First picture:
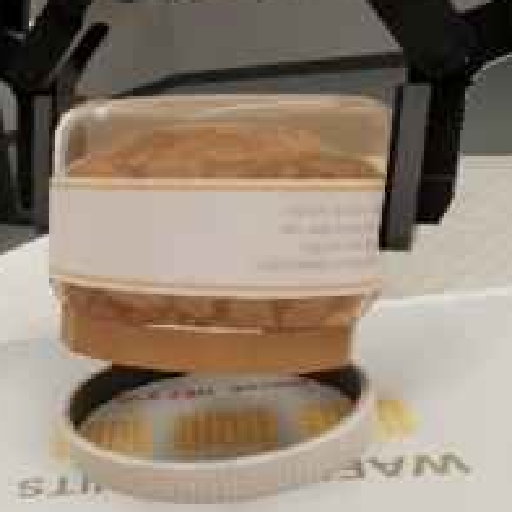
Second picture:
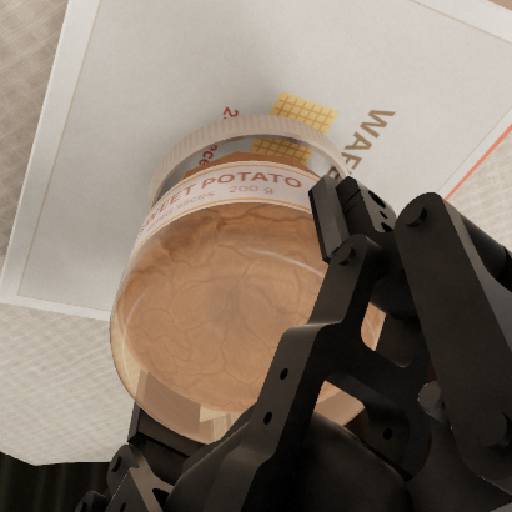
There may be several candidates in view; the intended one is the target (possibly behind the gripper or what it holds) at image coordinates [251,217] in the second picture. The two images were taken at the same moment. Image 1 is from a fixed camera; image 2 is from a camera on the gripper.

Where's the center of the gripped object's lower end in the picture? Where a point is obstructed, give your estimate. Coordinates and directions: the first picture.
(201, 346)
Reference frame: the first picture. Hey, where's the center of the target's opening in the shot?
(207, 393)
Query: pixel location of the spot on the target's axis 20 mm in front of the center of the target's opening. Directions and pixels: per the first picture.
(200, 327)
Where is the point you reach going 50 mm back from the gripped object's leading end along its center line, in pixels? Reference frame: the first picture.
(216, 157)
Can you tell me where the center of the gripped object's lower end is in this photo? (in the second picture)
(252, 243)
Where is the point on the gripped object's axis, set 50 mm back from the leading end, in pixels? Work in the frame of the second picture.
(248, 332)
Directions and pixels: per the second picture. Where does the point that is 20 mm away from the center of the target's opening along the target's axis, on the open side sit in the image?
(256, 255)
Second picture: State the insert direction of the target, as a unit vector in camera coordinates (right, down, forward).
[-0.05, -0.69, 0.72]
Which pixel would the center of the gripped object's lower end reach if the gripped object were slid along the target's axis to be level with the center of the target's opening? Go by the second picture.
(249, 218)
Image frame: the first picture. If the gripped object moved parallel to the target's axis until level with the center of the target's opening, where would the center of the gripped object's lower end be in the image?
(206, 392)
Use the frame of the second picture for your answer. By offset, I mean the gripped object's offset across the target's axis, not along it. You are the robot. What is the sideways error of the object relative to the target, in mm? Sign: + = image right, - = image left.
-1.0 mm
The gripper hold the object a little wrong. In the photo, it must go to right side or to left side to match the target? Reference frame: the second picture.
Right side
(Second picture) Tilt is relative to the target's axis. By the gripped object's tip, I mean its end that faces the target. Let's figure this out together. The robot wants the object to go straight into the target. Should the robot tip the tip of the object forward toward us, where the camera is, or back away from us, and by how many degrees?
Forward toward us, 14.9 degrees.
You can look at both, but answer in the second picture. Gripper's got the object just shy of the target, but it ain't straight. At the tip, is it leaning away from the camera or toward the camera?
Away
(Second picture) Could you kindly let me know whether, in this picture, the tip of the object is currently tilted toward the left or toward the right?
The tip is tilted toward the right.
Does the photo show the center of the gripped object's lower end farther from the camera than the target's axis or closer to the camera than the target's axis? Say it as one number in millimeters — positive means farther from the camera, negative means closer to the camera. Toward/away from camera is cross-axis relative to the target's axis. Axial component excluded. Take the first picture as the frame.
0.9
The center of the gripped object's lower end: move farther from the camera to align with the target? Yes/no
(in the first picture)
No
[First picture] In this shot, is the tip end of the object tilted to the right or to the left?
It's tilted to the left.
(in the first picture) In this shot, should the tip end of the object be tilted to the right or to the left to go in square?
It should be tilted to the right.
